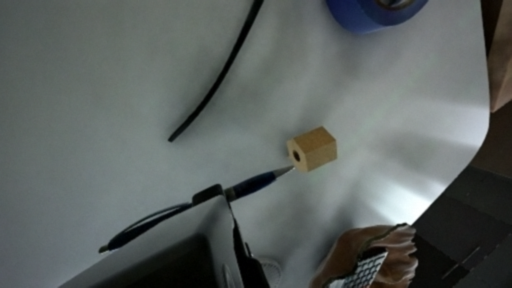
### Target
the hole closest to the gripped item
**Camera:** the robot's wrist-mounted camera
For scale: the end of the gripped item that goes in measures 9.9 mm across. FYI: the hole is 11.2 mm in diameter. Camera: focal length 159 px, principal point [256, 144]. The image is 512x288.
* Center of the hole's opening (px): [296, 155]
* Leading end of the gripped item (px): [293, 166]
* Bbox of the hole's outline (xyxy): [292, 149, 300, 161]
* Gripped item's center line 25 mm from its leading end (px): [266, 178]
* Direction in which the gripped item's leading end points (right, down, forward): [0.92, -0.34, 0.20]
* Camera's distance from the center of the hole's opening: 14.0 cm
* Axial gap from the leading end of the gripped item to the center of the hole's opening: 7 mm
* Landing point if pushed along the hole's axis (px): [301, 163]
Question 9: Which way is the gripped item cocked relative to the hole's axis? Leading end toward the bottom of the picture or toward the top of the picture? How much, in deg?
Down, 1 deg
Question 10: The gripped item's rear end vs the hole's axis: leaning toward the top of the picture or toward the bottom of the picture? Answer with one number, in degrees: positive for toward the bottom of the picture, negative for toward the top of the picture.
-1
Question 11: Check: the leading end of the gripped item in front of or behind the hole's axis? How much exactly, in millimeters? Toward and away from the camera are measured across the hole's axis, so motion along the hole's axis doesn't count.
Unclear from this view: probably between 5 mm in front and 5 mm behind. I'd look again from closer, or from another side.
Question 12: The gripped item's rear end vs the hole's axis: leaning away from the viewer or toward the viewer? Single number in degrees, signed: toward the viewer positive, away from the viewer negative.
2
